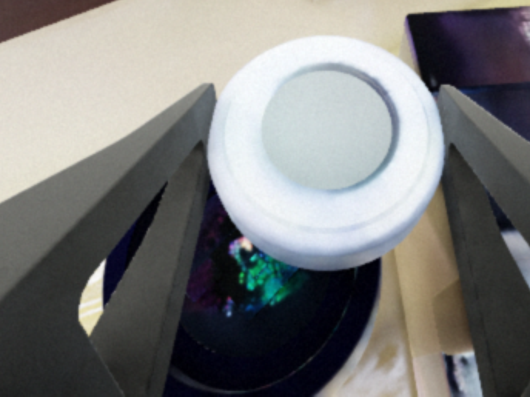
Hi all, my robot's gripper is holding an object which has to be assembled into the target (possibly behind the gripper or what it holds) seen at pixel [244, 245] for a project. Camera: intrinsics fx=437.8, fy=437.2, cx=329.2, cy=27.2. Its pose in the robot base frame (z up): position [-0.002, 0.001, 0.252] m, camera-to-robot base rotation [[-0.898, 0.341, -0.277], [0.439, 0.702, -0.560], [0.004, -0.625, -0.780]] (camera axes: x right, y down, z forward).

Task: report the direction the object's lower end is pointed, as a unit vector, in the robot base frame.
[0.02, 0.02, -1.00]

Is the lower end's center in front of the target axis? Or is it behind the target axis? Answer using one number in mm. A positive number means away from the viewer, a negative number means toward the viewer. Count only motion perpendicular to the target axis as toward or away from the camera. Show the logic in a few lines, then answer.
Lower end at (326, 149), target at (244, 245)
Gap along the axis ≈ 14.2 mm
Pushed straight in, it lands at (326, 168)
Its miss has a component of 49.8 px away from the viewer
Scale that way ≈ 3.54 px/mm
Offset = 49.8 / 3.54 = 14.1 mm
=> 14.1

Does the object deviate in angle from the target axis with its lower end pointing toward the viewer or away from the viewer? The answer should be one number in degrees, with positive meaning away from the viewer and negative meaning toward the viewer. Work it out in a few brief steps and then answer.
If it were straight, the object would be seen about 23° from end-on
It's seen about 25° from end-on
Its rear end leans 25 - 23 = 2° away from the viewer, so its lower end points toward the viewer
=> -2

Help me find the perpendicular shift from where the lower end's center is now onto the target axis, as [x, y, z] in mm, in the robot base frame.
[29.3, 9.4, 0.0]

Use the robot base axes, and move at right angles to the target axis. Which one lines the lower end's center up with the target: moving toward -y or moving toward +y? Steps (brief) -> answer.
Move to the right ≈ -27.3 mm, along [-0.99, 0.16, 0.00]
Move away from the viewer ≈ -14.1 mm, along [-0.16, -0.99, 0.00]
y: -27.3 × 0.16 + -14.1 × -0.99 = 9.6 mm
=> +y

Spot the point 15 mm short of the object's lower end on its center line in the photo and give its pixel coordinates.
(326, 123)

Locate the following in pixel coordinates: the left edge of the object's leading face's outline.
(216, 179)

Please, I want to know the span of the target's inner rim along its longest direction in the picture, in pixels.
260 px

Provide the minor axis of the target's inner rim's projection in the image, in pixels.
223 px

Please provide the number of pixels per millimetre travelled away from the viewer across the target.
3.9

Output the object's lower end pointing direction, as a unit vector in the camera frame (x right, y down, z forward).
[-0.01, 0.65, 0.76]

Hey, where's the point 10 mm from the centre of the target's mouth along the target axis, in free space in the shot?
(238, 236)

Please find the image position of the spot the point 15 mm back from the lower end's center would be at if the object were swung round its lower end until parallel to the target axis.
(325, 124)

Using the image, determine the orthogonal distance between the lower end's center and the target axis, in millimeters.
30.7 mm
